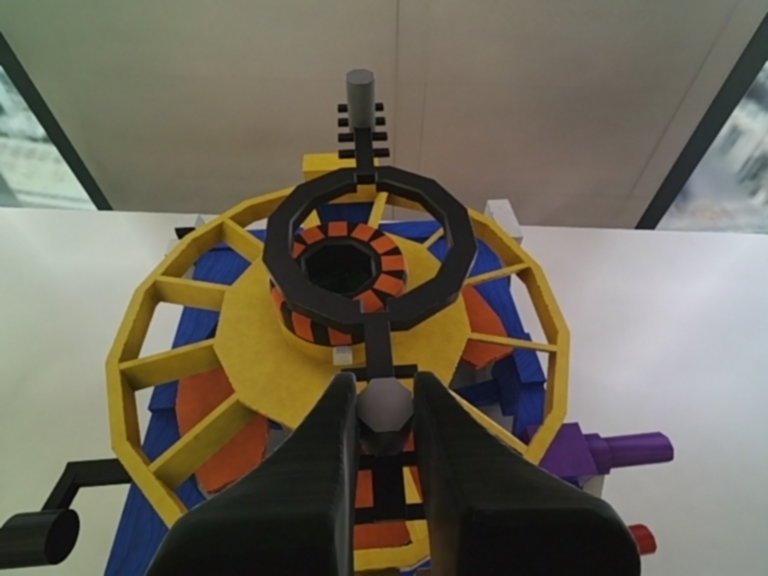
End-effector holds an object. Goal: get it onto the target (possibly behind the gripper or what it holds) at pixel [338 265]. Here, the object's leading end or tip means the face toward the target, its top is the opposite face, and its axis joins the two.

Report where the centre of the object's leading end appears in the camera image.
(370, 245)

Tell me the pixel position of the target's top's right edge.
(405, 260)

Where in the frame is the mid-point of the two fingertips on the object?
(383, 398)

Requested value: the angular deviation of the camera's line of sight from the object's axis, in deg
42

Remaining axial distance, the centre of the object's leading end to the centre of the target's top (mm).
13.0 mm

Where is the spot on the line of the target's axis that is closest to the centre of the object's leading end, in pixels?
(335, 244)

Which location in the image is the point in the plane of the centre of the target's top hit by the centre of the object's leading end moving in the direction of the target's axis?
(371, 266)

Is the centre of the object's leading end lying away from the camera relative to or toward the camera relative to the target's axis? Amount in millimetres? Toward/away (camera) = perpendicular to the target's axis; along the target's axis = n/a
2.1 mm toward

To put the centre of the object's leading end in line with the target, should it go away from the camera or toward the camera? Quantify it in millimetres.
2.1 mm away

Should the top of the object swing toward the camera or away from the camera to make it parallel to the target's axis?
Away
